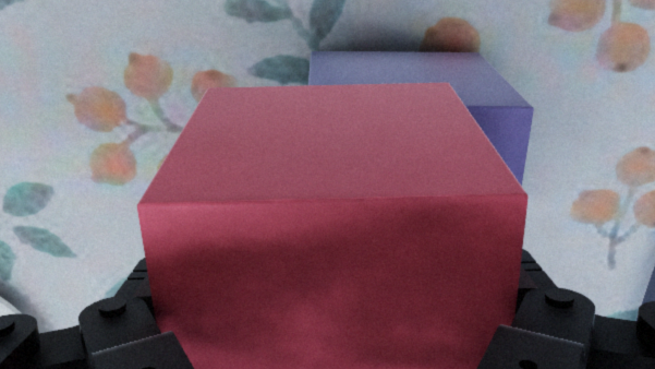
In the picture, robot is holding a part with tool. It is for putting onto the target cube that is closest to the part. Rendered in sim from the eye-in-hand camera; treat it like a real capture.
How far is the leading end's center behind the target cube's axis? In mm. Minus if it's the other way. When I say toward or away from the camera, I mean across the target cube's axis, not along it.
-15.1

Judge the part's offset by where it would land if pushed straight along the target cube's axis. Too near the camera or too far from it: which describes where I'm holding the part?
Too near the camera.

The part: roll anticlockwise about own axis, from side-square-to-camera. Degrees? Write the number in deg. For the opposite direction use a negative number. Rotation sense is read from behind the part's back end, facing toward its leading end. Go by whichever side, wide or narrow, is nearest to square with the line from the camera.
0

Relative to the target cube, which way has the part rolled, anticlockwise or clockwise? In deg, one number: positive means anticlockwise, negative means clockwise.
3

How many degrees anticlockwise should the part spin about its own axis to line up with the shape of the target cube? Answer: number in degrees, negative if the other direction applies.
-3

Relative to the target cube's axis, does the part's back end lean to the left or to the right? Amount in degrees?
0°

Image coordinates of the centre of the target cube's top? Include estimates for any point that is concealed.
[412, 205]

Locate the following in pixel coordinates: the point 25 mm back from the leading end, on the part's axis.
[332, 236]

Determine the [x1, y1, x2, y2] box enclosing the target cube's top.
[304, 101, 536, 296]

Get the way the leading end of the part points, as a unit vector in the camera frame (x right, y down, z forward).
[0.01, -0.37, 0.93]

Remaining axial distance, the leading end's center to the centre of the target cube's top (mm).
10.7 mm

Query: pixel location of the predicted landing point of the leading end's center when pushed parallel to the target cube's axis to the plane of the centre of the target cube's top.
[330, 178]
